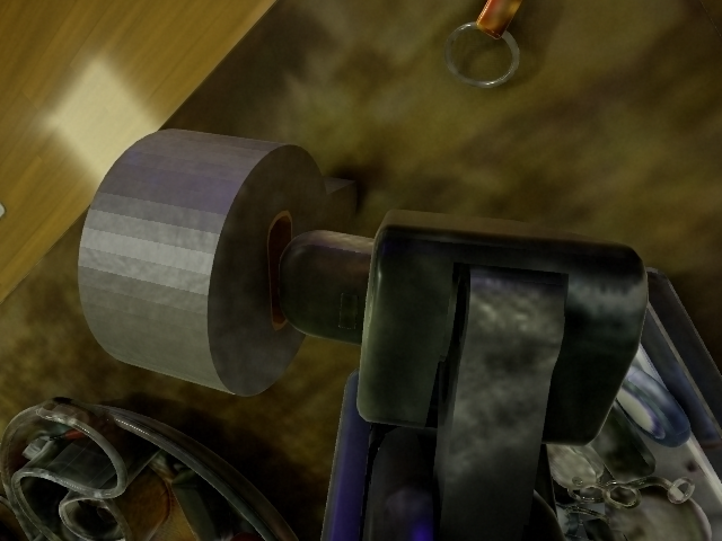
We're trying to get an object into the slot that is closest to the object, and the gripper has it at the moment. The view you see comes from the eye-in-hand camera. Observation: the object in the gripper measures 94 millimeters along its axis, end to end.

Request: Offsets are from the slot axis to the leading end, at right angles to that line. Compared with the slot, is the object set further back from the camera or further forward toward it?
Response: Further forward
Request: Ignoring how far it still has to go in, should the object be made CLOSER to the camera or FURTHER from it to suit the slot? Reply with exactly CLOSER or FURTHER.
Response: FURTHER
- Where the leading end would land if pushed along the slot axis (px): x=271, y=275
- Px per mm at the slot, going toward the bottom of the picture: 3.0
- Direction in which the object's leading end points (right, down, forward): [-0.97, -0.18, 0.14]
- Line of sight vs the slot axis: 65 degrees
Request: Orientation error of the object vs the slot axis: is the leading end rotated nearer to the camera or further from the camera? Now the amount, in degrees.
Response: Nearer, 8 degrees
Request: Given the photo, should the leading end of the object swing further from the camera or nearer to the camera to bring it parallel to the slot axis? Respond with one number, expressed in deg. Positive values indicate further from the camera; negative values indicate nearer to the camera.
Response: 8
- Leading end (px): x=279, y=277
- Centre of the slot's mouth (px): x=281, y=272
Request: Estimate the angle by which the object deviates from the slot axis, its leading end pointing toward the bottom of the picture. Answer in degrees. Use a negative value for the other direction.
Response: 1
